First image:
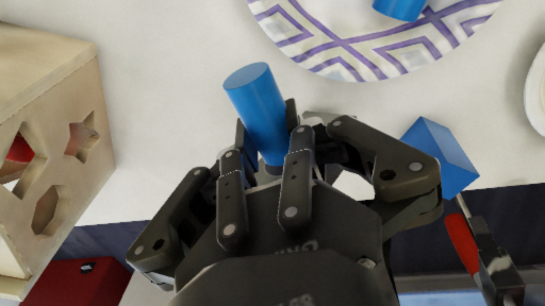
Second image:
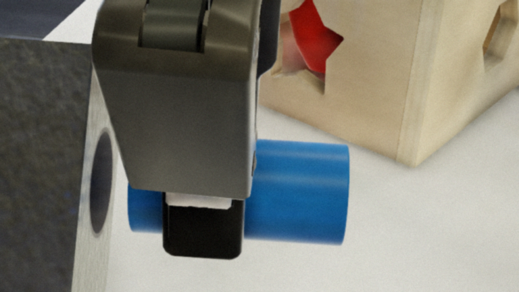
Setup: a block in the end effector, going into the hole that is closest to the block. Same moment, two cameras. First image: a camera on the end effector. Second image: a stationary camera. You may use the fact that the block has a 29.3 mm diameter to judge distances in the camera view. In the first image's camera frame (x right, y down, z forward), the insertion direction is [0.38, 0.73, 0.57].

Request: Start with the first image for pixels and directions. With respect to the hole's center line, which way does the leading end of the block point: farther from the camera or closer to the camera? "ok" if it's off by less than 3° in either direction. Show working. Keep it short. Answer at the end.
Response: If it were straight, the block would be seen about 55° from end-on
It's seen about 55° from end-on
Its back end leans 55 - 55 = 0°
So: ok

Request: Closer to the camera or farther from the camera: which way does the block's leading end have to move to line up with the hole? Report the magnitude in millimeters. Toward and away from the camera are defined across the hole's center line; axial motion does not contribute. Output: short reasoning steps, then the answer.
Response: The first image: leading end at [283, 151], hole at [284, 160]
The second image: leading end at [136, 181], hole at [101, 182]
Let g be the gap along the axis, d the offset away from the first image's camera, and s the offset to the right in the first image
s ≈ 2.2 mm
In the first image it looks 6.1 mm out along the axis: 0.8 g + 0.6 d = 6.1
In the second image it looks -1.0 mm across the axis (down is positive): 0.6 d + 0.8 s = -1.0
Solving: g = 11.1 mm, d = -4.6 mm
So: 4.6 mm farther

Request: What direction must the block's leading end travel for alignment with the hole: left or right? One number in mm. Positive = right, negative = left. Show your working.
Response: Leading end at [283, 151], hole at [284, 160]
Gap along the axis ≈ 11.0 mm
Pushed straight in, it lands at [288, 162]
Its miss has a component of 3.0 px right
Scale that way ≈ 1.41 px/mm
Offset = 3.0 / 1.41 = 2.1 mm
So: -2.1
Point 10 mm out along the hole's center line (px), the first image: [279, 150]
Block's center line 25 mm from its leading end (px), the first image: [268, 122]
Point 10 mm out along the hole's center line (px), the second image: [135, 185]
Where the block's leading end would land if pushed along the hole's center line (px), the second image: [98, 178]
